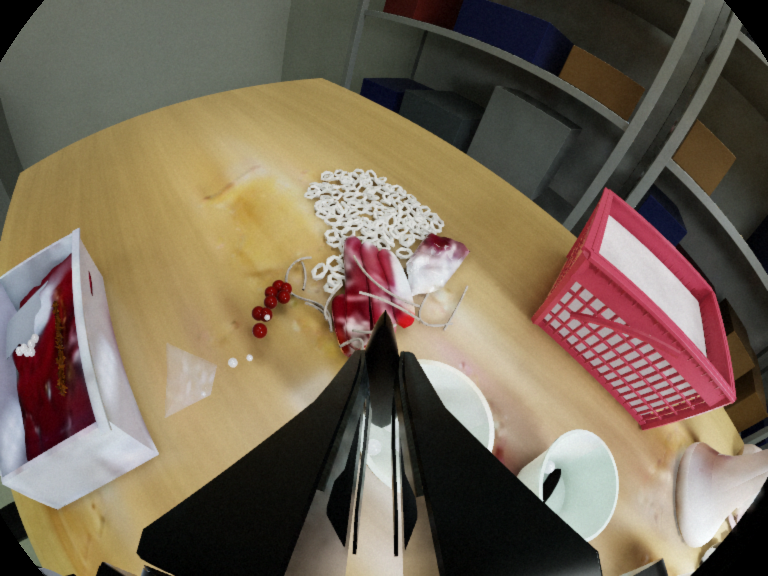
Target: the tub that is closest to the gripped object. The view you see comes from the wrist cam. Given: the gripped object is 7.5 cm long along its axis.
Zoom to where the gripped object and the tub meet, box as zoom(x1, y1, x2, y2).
zoom(180, 196, 560, 576)
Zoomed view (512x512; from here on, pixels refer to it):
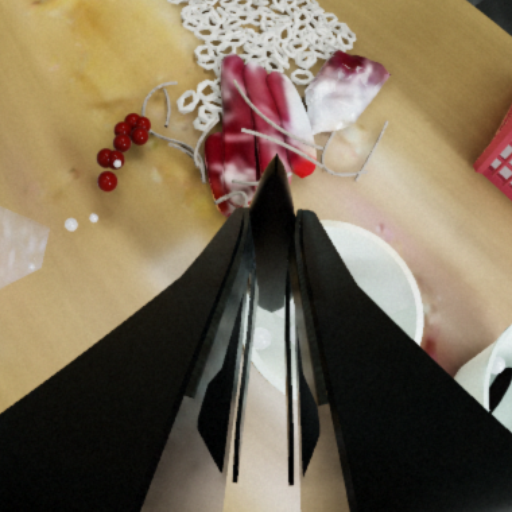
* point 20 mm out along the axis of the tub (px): (359,295)
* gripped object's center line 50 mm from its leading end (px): (271,230)
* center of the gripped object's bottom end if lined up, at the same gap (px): (340,307)
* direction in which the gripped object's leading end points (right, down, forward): [-0.01, 0.73, 0.69]

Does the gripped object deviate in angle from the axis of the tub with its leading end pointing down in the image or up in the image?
down

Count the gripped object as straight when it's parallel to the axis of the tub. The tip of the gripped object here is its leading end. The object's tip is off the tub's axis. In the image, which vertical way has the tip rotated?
Down
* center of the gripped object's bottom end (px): (271,305)
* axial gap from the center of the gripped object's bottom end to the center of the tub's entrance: 3 mm

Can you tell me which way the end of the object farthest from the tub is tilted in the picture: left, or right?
Left

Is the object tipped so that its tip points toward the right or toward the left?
Its tip points toward the right.
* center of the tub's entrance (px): (337,309)
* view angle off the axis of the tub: 25°
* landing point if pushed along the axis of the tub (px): (269,306)

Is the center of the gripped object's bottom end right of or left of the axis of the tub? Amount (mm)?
left, 25 mm

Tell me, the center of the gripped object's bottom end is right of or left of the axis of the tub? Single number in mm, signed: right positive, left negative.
-25
